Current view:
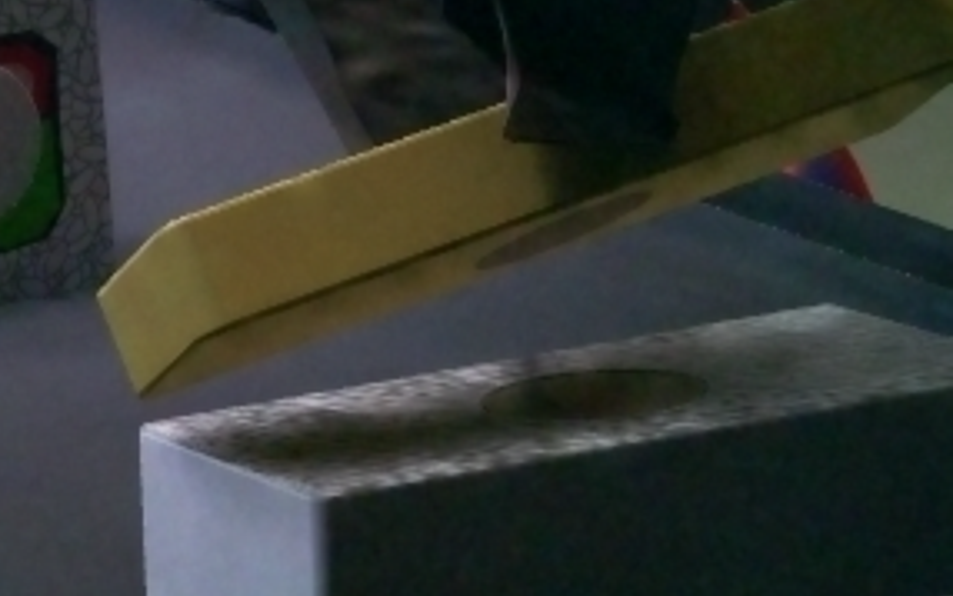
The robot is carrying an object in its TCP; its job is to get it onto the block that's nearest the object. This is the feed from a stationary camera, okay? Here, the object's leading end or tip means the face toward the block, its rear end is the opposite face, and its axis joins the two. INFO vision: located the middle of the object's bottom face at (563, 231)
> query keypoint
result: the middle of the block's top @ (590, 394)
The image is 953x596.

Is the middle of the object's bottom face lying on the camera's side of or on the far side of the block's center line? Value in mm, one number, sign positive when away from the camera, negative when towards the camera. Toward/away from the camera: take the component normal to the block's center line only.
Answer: -0.9
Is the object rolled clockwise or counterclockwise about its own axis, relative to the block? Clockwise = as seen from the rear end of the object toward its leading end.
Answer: Clockwise
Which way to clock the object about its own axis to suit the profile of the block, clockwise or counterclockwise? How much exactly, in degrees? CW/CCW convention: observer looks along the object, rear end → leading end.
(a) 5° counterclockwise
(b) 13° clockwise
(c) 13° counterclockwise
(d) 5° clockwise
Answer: a
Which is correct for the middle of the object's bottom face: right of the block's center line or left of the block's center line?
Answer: Left
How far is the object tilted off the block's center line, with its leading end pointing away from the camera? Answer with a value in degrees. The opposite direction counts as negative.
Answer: -18
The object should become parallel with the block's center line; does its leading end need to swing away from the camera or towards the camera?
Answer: Away
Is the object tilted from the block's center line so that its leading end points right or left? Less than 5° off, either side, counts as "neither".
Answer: Right
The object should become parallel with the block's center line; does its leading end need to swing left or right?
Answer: Left
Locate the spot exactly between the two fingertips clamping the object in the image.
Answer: (547, 214)
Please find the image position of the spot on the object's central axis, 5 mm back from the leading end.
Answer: (541, 178)
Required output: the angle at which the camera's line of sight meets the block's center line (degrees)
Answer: 78°
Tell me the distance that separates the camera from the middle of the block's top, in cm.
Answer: 59.9 cm
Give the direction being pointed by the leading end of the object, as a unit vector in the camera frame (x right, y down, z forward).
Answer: [0.38, 0.92, -0.14]
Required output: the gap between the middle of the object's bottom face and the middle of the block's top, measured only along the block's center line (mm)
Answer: 14.7 mm
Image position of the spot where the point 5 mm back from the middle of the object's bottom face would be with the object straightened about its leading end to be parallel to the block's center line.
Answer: (559, 174)
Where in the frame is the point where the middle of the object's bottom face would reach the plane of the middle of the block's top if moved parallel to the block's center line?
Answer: (575, 397)
